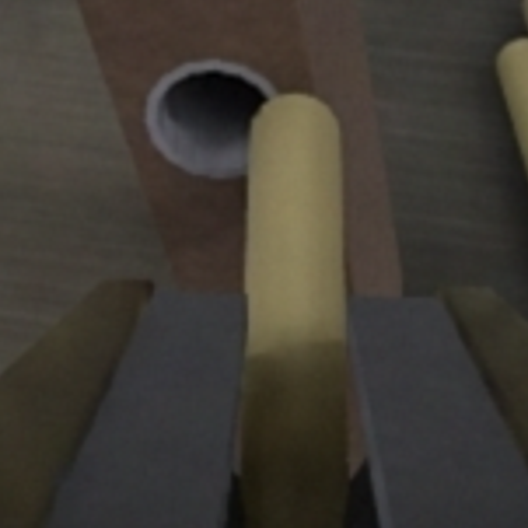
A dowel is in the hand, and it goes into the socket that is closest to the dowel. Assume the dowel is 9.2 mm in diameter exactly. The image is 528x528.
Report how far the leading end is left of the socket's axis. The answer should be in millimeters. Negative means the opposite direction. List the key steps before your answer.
Leading end at x=295, y=132, socket at x=216, y=121
Gap along the axis ≈ 2.0 mm
Pushed straight in, it lands at x=295, y=119
Its miss has a component of 78.6 px right
Scale that way ≈ 9.52 px/mm
Offset = 78.6 / 9.52 = 8.3 mm
So: -8.3

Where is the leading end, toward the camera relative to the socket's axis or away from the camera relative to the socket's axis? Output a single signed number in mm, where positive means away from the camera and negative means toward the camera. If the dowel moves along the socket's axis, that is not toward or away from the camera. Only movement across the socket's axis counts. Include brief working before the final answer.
Leading end at x=295, y=132, socket at x=216, y=121
Gap along the axis ≈ 2.0 mm
Pushed straight in, it lands at x=295, y=119
Its miss has a component of 7.9 px toward the camera
Scale that way ≈ 7.83 px/mm
Offset = 7.9 / 7.83 = 1.0 mm
So: -1.0

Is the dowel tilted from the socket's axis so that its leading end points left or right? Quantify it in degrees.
0 degrees

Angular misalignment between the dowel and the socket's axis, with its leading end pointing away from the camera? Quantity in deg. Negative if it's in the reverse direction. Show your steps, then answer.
Leading end at x=295, y=132
50 mm back along its center line: x=294, y=483
If it were straight, that would be at x=289, y=526
The difference has a component of 40.0 px toward the camera
At about 6.81 px/mm, that's 40.0 / 6.81 = 5.9 mm
Its back end leans asin(5.9 / 50) = 7° that way, so its leading end points away from the camera
So: +7
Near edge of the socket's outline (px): x=217, y=69
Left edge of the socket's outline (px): x=155, y=117
